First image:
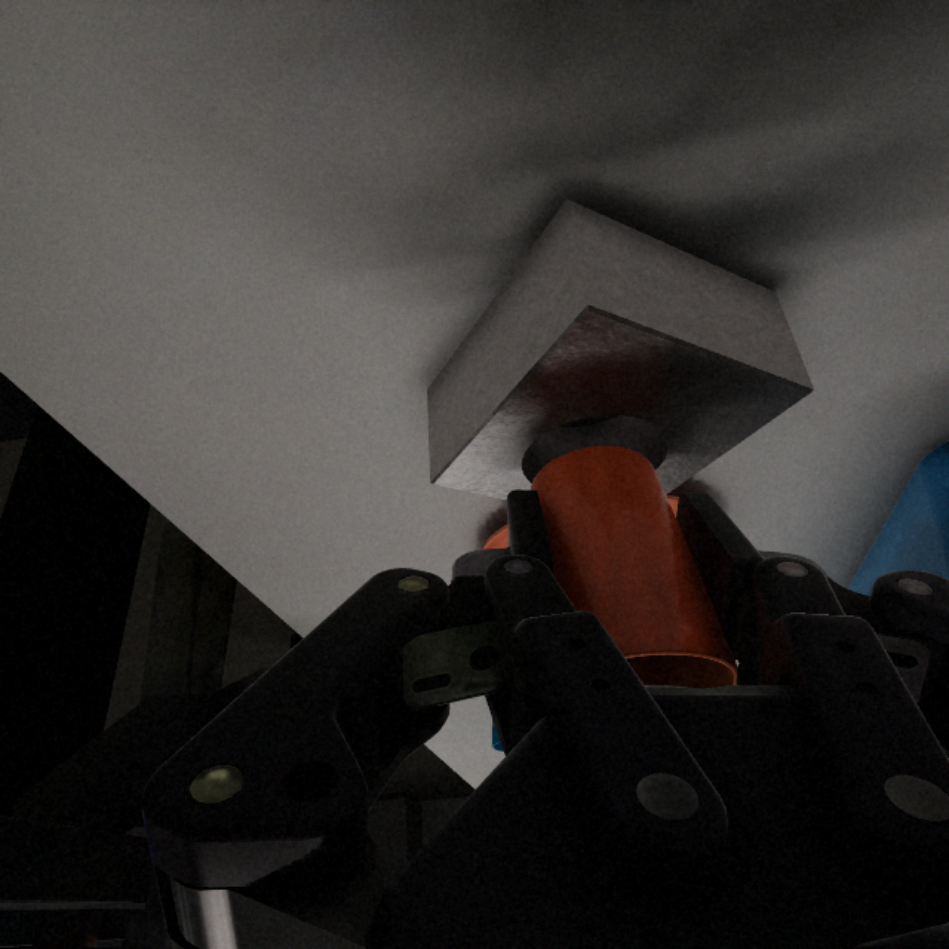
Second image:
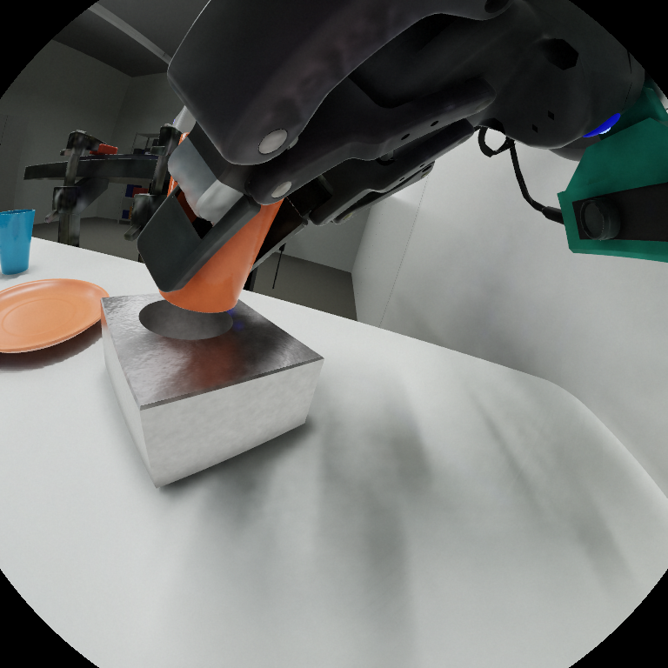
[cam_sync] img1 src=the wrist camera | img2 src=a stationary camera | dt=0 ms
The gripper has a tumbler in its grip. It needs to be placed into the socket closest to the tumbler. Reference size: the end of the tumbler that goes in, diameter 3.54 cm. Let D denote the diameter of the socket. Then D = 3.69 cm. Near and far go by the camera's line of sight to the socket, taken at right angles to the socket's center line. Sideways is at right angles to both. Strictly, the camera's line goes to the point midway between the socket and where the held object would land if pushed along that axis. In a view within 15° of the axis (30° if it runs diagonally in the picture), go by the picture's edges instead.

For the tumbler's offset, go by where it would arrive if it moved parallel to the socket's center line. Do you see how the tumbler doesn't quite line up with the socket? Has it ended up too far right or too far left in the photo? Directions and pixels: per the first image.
It's ended up too far left.
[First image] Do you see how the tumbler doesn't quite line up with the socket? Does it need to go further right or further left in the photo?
It needs to go further right.
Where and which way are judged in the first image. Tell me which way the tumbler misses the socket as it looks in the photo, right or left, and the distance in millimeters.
Left, 1.7 millimeters
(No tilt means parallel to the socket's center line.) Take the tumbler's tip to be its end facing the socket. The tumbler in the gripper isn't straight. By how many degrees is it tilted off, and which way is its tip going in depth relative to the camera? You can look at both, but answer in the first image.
6°, tip away from the camera
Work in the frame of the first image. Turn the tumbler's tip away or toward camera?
toward
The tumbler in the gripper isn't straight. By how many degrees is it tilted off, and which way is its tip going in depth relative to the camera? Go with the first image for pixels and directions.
6°, tip away from the camera
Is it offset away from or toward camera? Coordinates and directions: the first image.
Toward
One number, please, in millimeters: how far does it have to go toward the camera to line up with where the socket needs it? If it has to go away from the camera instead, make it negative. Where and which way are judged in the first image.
-3.2 mm
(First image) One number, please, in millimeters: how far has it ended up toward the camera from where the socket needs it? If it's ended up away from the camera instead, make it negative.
+3.2 mm
